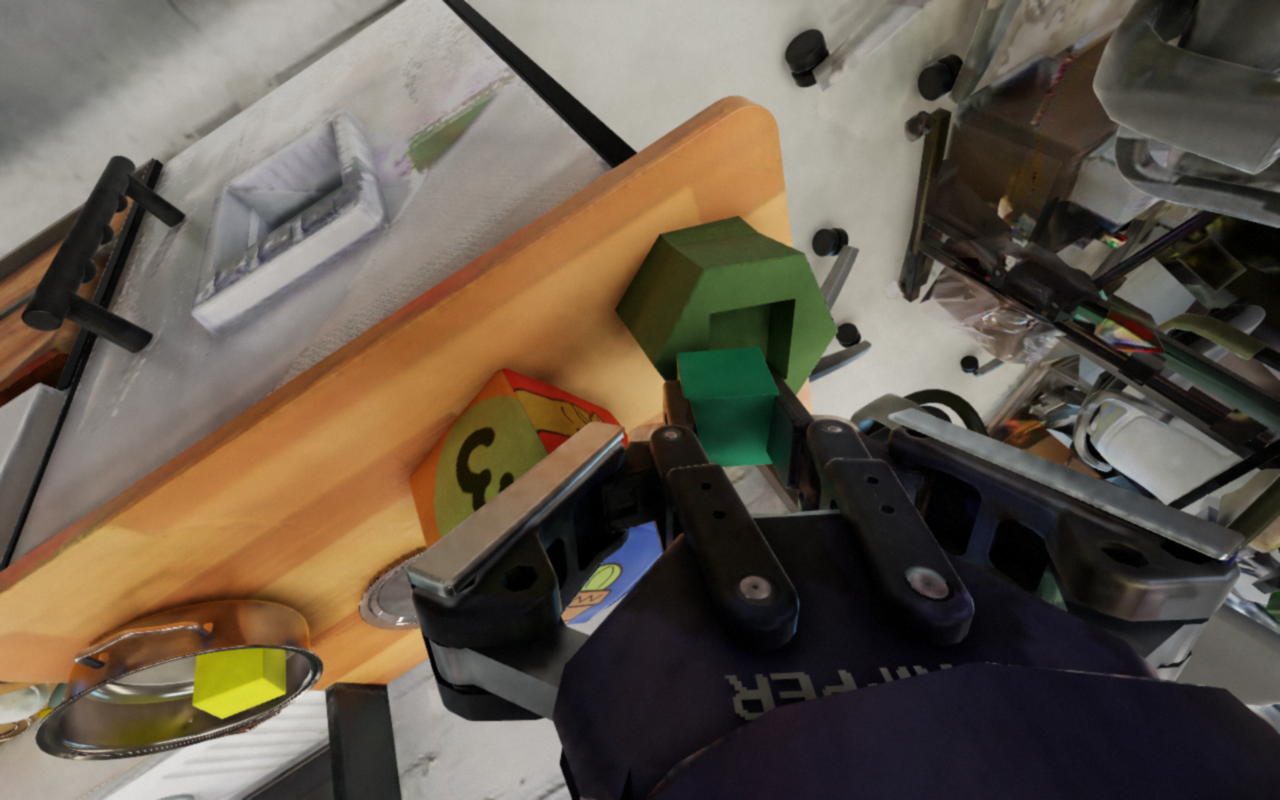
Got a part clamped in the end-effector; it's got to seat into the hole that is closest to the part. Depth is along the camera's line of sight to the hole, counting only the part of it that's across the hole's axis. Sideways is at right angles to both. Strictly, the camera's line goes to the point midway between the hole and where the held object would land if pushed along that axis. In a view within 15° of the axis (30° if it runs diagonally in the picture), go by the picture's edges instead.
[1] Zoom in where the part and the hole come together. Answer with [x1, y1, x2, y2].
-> [570, 200, 860, 490]
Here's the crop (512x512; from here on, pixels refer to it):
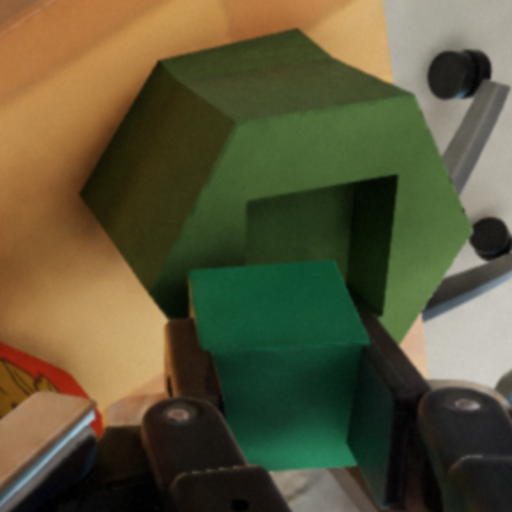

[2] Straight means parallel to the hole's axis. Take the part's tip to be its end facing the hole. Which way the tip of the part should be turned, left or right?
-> It should be turned to the left.
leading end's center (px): [259, 324]
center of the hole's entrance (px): [319, 262]
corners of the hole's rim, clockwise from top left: [246, 200], [398, 173], [382, 316], [244, 345]
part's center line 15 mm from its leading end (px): [271, 367]
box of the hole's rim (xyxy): [244, 173, 398, 345]
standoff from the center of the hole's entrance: 9.0 mm
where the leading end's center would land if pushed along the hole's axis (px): [242, 305]
